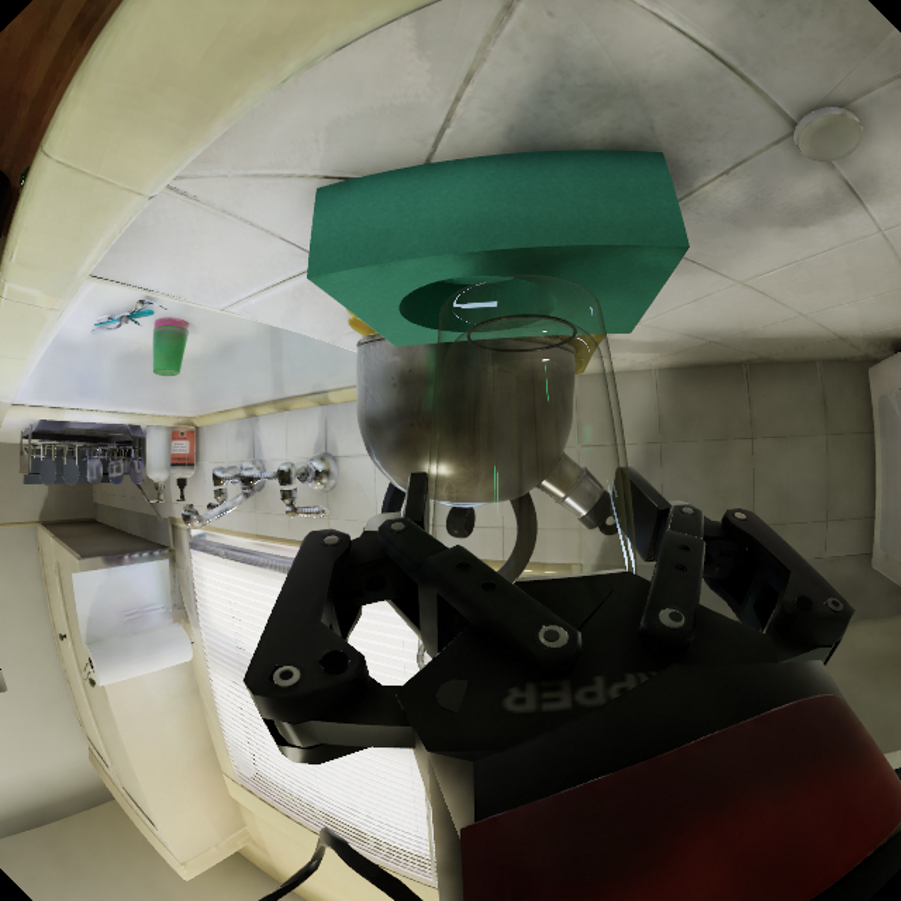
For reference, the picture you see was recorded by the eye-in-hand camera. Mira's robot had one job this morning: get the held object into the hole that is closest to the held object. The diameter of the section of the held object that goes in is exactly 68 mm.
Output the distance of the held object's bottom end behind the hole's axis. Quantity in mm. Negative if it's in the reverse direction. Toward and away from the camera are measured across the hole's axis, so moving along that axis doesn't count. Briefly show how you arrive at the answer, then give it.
Leading end at x=519, y=306, hole at x=477, y=308
Gap along the axis ≈ 7.9 mm
Pushed straight in, it lands at x=518, y=288
Its miss has a component of 18.5 px toward the viewer
Scale that way ≈ 0.86 px/mm
Offset = 18.5 / 0.86 = 21.5 mm
Answer: -21.5

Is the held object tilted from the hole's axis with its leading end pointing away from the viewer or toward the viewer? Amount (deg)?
Away, 2°

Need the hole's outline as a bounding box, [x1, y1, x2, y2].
[398, 275, 556, 332]

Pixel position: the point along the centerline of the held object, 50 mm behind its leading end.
x=526, y=430

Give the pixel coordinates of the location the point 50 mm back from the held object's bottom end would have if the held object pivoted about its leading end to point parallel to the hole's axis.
x=526, y=431
